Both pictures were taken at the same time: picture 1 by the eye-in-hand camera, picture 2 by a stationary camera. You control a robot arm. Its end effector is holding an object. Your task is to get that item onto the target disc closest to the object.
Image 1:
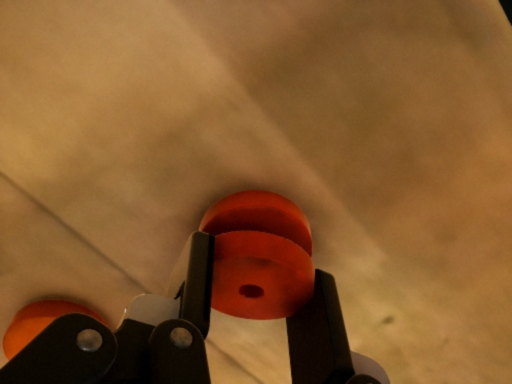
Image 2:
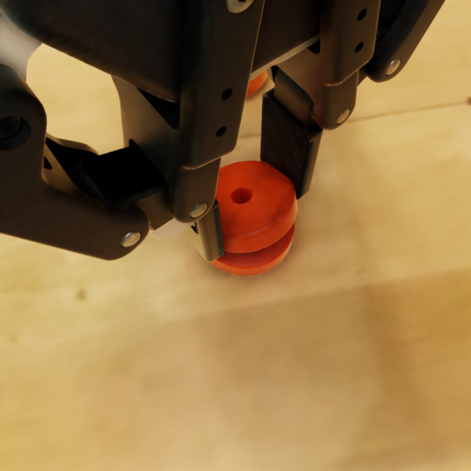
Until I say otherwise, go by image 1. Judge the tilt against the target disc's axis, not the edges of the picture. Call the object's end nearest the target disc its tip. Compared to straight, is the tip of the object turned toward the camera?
Yes
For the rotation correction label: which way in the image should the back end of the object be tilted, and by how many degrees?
Right, 7°
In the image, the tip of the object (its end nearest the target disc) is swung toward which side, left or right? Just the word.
right
